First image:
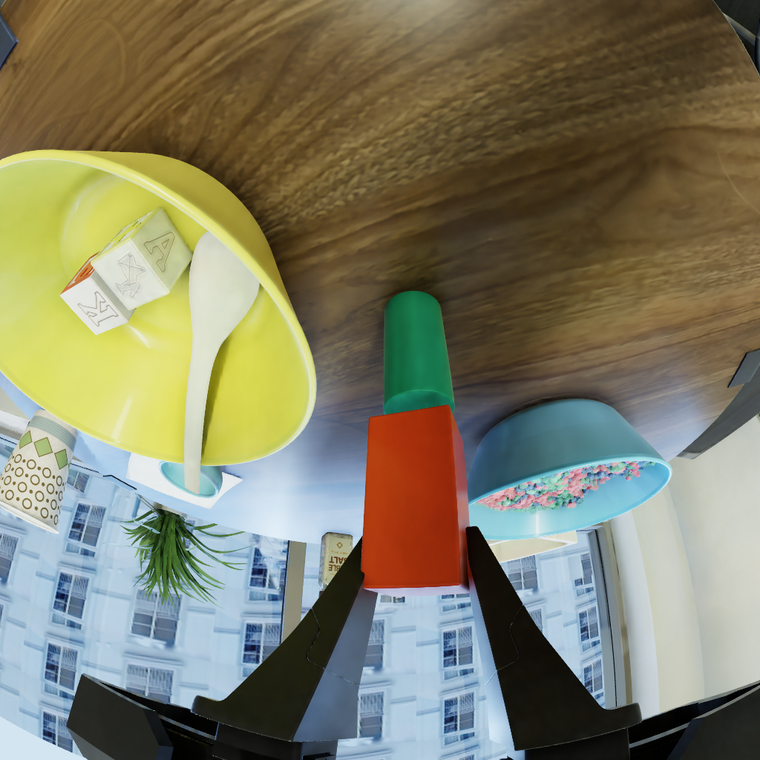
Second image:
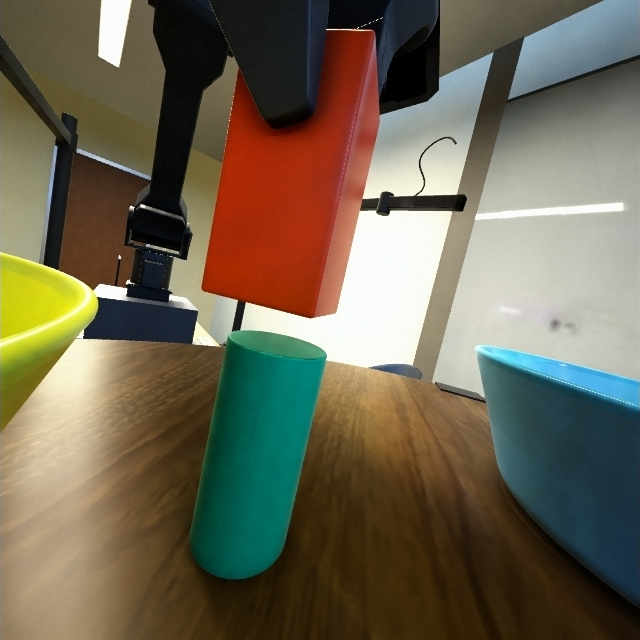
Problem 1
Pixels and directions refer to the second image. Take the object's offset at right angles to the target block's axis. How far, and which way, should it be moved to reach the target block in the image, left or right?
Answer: 2.9 mm right

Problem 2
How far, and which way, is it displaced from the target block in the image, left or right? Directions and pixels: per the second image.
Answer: 2.9 mm left

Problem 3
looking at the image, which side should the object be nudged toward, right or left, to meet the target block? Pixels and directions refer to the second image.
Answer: right

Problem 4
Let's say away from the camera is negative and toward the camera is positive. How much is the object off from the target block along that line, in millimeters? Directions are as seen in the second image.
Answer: -1.4 mm
